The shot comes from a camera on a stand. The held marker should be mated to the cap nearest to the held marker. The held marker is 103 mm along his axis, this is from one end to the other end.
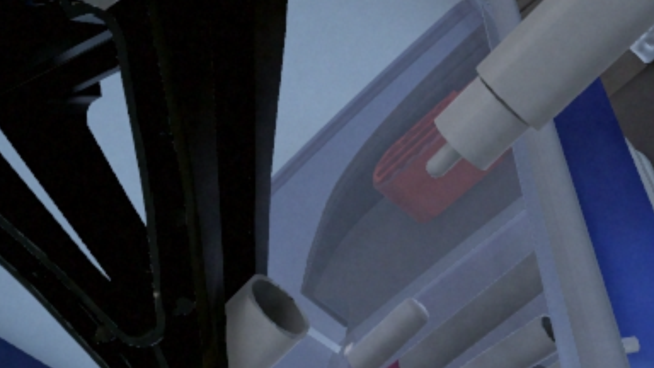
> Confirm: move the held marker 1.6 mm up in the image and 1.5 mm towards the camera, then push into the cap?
Yes. It's already straight, so go ahead.
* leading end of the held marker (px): (429, 174)
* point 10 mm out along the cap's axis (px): (320, 265)
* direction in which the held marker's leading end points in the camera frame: [-0.64, 0.66, 0.39]
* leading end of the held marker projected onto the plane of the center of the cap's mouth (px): (288, 310)
